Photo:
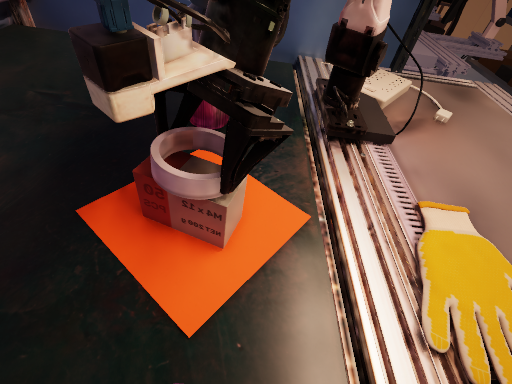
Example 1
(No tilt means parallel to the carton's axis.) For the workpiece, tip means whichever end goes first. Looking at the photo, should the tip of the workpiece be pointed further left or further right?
It should be pointed further right.
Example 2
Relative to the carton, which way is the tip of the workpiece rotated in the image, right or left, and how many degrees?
Left, 4 degrees
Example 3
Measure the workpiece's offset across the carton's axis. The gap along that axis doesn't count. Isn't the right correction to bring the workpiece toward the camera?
No
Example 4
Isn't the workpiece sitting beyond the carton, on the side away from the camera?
No
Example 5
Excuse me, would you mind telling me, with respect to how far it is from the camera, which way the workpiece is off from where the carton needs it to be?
Too near the camera
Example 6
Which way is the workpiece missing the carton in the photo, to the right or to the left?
It's missing it to the right.
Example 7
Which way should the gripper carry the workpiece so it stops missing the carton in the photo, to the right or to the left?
It should carry it to the left.
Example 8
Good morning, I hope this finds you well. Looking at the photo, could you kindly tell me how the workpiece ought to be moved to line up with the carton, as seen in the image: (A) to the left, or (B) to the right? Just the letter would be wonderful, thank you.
A
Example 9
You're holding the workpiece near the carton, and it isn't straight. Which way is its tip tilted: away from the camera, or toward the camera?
toward
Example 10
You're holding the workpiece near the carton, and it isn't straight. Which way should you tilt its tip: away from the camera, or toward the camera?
away
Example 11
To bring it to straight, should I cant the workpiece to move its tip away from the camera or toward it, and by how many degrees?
Tip away from the camera, 3°
